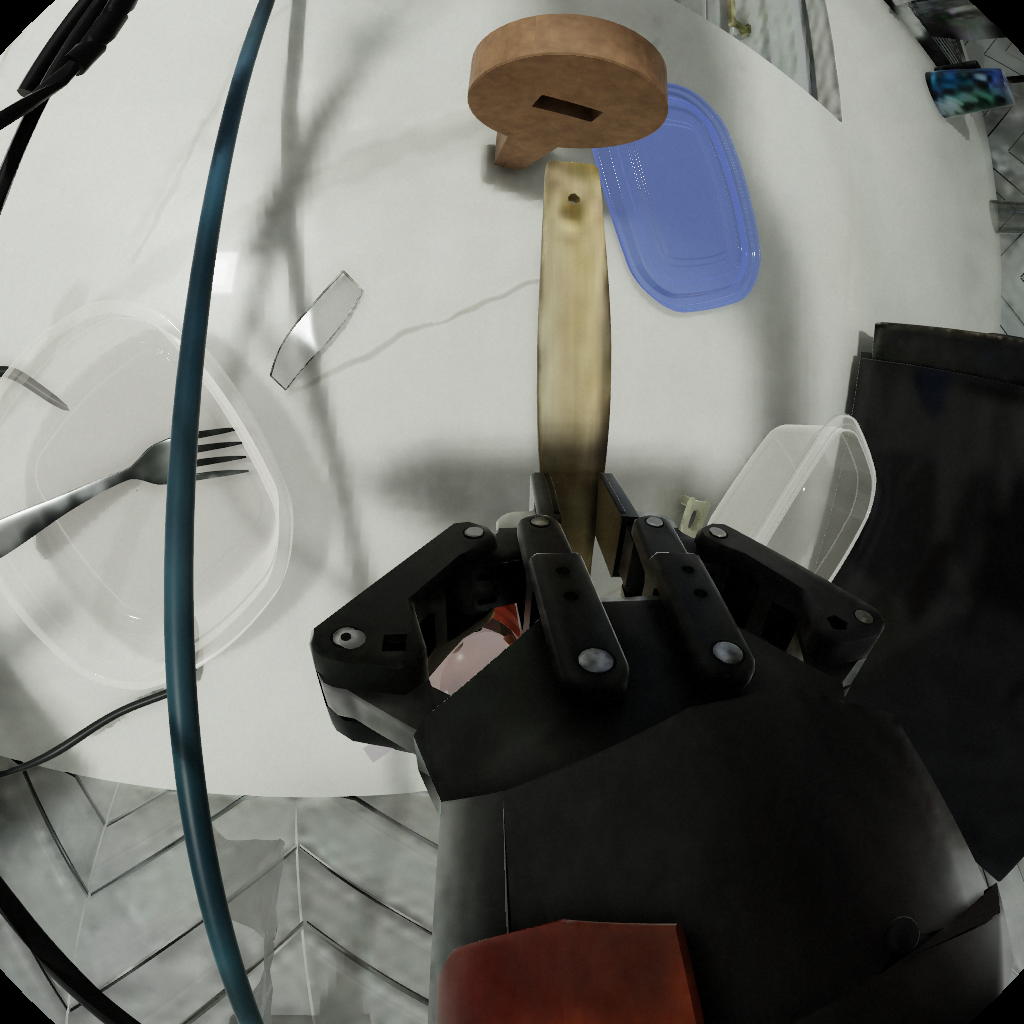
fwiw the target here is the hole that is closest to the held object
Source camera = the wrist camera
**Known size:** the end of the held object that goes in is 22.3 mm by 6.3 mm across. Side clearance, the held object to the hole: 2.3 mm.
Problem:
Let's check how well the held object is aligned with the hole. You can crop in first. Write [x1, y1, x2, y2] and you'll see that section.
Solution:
[390, 50, 680, 340]
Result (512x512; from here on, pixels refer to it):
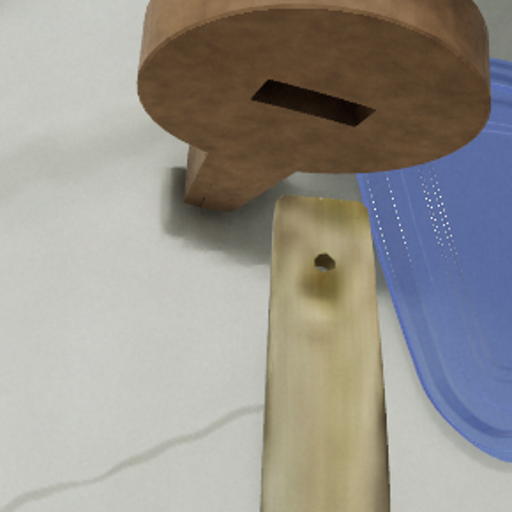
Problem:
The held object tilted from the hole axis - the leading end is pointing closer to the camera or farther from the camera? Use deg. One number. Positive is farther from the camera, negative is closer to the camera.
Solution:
11
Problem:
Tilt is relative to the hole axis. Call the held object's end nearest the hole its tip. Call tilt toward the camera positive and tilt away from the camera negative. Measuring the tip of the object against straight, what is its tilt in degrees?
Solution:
-11°
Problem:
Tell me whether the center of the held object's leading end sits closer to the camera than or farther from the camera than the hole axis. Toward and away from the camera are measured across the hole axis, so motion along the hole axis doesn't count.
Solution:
farther
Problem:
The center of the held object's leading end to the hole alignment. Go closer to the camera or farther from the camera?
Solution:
closer
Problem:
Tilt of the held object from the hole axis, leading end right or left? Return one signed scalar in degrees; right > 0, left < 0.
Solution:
-1
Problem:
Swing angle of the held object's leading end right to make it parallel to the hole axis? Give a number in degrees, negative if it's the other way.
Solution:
1
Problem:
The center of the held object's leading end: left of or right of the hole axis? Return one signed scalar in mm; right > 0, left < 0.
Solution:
2.8
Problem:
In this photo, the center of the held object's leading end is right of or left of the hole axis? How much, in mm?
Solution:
2.8 mm right
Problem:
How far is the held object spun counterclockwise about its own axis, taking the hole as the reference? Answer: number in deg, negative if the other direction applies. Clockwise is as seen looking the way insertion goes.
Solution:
17
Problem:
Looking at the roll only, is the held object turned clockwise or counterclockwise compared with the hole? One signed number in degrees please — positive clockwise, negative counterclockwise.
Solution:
-17
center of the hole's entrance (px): (313, 103)
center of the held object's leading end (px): (321, 203)
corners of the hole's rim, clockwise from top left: (267, 79), (377, 109), (355, 127), (249, 99)
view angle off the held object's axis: 54°
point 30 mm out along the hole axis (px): (308, 210)
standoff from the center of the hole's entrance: 24.1 mm
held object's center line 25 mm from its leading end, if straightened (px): (316, 297)
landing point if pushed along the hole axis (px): (325, 121)
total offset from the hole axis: 8.9 mm
